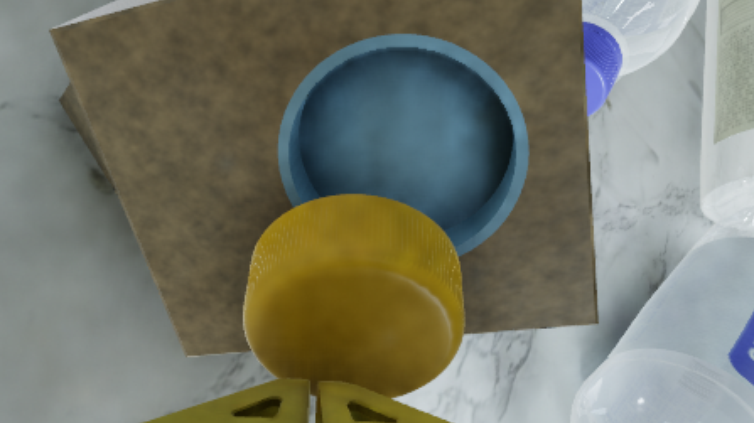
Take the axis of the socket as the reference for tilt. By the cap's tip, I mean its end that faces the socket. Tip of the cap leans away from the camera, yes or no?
No

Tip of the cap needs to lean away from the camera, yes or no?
Yes

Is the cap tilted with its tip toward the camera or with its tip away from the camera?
It's tilted 9° with its tip toward the camera.

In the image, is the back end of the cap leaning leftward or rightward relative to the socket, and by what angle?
Rightward, 8°

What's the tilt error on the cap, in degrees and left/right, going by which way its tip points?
8° left

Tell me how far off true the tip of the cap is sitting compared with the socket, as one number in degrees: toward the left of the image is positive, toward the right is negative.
8°

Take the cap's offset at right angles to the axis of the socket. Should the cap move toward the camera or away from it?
toward

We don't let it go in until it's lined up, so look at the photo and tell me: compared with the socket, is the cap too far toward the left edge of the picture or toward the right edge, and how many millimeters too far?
Toward the left edge, 2.1 mm

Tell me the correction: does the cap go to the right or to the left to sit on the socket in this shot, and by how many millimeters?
To the right, 2.1 millimeters
